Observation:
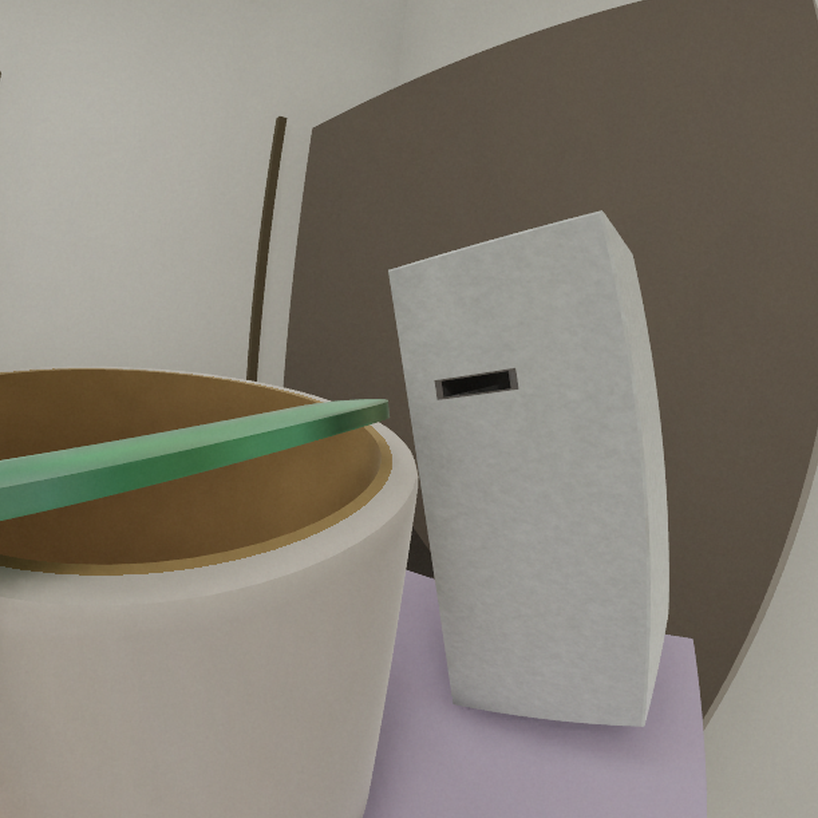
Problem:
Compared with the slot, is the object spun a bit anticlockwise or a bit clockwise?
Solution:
clockwise
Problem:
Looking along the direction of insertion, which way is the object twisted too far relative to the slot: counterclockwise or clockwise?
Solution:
clockwise
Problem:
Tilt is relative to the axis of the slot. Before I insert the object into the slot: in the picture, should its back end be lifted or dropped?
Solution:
Lifted
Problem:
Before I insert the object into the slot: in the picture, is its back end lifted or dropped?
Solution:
Dropped
